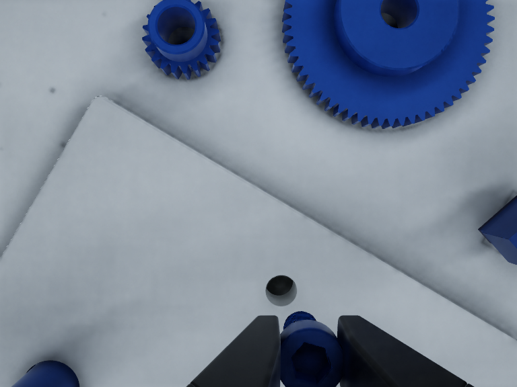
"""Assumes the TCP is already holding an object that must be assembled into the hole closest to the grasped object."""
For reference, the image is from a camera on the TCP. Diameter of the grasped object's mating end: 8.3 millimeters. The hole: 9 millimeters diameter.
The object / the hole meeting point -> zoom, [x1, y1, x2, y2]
[220, 257, 350, 387]
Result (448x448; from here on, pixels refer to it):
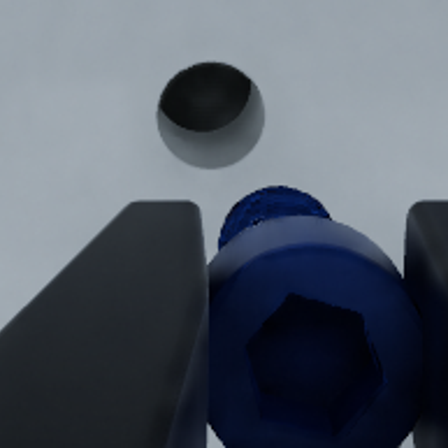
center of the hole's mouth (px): (210, 115)
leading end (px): (277, 244)
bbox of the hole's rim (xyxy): [157, 62, 264, 168]
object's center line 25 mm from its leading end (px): (308, 345)
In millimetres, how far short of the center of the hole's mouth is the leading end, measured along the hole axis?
Hard to tell when looking along the axis: about 16 to 33 mm. A side view would settle it.
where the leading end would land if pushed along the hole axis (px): (245, 144)
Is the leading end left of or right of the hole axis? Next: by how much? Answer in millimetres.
right, 2.9 mm
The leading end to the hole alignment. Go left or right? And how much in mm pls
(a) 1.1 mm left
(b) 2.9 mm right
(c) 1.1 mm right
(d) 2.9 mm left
d
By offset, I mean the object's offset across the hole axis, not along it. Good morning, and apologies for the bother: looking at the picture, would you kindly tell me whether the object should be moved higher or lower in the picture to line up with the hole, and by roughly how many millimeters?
Higher, by 2.5 mm
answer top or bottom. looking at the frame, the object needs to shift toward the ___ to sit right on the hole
top
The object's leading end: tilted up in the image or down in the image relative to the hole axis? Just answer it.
down
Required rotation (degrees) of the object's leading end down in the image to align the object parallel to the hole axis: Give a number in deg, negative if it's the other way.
-3
